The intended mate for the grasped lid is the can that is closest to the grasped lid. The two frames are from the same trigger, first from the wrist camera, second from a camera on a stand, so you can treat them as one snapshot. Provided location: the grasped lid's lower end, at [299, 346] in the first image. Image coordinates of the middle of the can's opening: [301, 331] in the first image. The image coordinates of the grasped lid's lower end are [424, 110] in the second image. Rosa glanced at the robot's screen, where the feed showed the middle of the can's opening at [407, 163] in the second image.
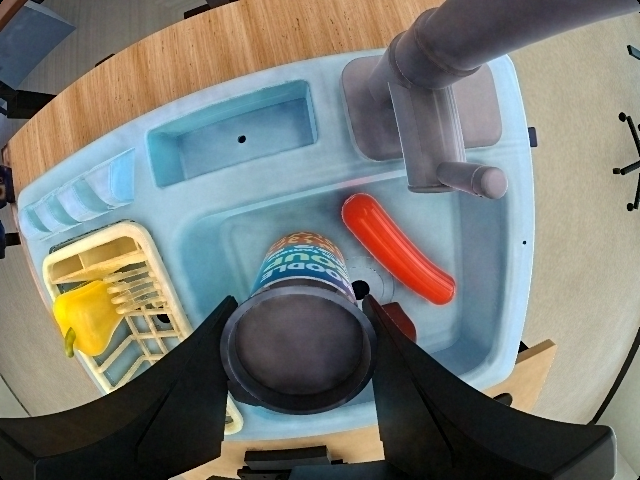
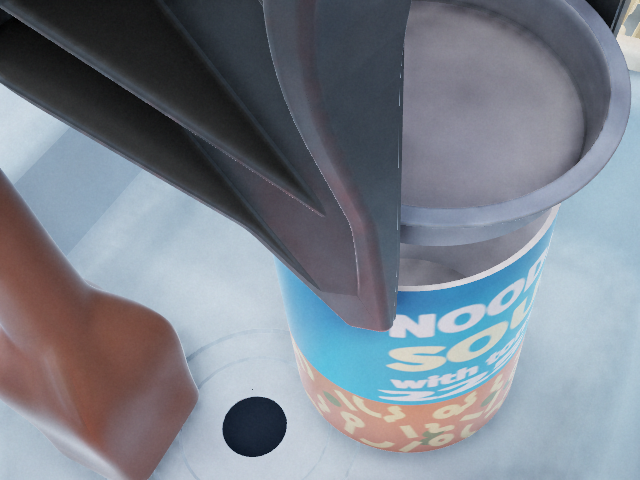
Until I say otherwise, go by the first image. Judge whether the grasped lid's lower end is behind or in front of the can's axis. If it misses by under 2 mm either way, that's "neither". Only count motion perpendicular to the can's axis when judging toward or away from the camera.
In front
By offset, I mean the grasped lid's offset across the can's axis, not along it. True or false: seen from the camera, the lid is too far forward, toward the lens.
True
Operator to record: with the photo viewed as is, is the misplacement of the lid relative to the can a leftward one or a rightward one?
Leftward
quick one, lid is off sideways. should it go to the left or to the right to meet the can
to the right
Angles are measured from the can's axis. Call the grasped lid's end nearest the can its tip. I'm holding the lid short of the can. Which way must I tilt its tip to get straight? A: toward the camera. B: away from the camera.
A
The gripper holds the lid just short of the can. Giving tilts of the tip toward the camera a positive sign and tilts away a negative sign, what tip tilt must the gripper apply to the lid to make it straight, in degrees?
+6°
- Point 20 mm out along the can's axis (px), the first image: [300, 357]
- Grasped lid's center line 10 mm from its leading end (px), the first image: [298, 358]
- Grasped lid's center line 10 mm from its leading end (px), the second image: [431, 71]
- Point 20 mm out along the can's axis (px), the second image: [409, 88]
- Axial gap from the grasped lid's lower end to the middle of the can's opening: 16.1 mm
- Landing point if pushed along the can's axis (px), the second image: [422, 169]
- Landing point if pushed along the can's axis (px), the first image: [300, 326]
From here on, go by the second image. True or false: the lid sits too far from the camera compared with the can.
False
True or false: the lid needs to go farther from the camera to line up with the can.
True
